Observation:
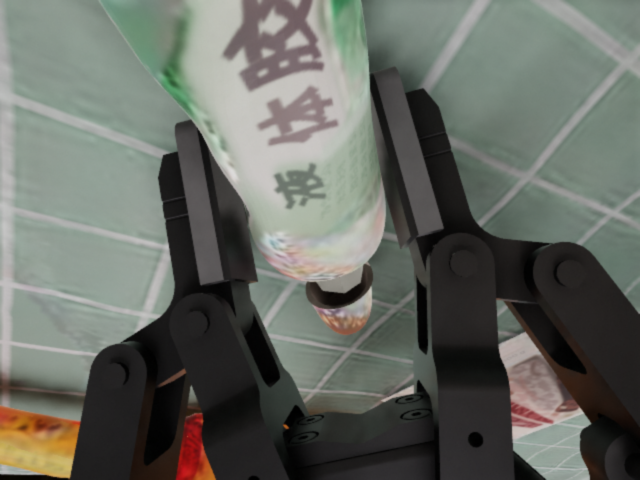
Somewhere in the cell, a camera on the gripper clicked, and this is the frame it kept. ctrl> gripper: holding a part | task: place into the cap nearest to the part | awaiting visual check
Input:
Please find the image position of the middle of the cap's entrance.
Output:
[338, 281]
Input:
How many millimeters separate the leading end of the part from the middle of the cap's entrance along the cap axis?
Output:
3.0 mm
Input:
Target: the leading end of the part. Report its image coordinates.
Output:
[339, 268]
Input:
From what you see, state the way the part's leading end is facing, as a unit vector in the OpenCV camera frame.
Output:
[0.22, 0.55, 0.81]
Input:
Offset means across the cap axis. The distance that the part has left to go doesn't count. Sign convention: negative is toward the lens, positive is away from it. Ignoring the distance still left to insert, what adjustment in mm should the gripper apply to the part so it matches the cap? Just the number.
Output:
-2.4
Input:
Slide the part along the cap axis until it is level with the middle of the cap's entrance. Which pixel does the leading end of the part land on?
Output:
[341, 273]
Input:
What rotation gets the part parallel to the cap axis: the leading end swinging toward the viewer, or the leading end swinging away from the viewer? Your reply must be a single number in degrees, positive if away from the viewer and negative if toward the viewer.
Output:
-9
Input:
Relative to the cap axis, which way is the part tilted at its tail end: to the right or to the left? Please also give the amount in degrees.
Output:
0°
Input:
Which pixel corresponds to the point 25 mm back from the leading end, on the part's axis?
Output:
[322, 223]
